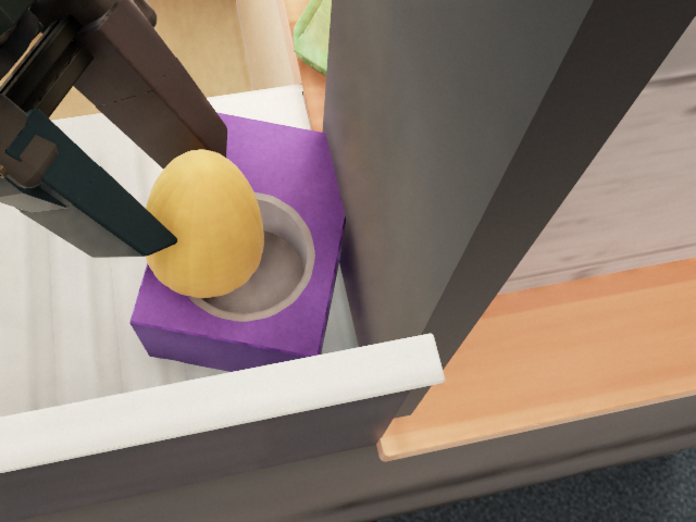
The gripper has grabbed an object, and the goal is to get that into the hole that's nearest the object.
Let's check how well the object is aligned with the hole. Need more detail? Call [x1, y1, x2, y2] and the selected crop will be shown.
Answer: [20, 70, 420, 470]
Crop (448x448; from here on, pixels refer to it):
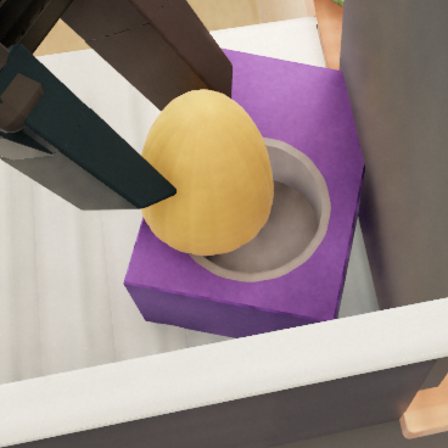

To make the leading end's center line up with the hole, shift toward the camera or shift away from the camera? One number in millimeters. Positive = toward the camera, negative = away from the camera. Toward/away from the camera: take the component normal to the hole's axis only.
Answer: 3.3

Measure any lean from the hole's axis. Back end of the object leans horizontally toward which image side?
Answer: Right

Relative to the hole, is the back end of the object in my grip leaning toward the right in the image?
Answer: Yes

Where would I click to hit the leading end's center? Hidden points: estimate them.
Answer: [206, 194]

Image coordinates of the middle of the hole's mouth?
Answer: [252, 206]

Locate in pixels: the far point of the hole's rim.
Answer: [239, 144]

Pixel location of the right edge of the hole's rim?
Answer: [320, 194]

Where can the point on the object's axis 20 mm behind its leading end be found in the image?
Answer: [205, 158]

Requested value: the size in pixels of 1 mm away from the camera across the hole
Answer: 3.7

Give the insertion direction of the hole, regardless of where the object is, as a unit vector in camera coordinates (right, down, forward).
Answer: [-0.07, 0.37, 0.93]

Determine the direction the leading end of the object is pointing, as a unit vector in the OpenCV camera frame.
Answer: [-0.14, 0.39, 0.91]

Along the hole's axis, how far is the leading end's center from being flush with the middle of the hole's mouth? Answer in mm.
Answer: 4.8 mm

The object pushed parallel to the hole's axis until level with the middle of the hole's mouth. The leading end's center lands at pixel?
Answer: [208, 202]

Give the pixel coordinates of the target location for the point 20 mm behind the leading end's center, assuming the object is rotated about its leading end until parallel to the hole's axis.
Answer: [198, 160]
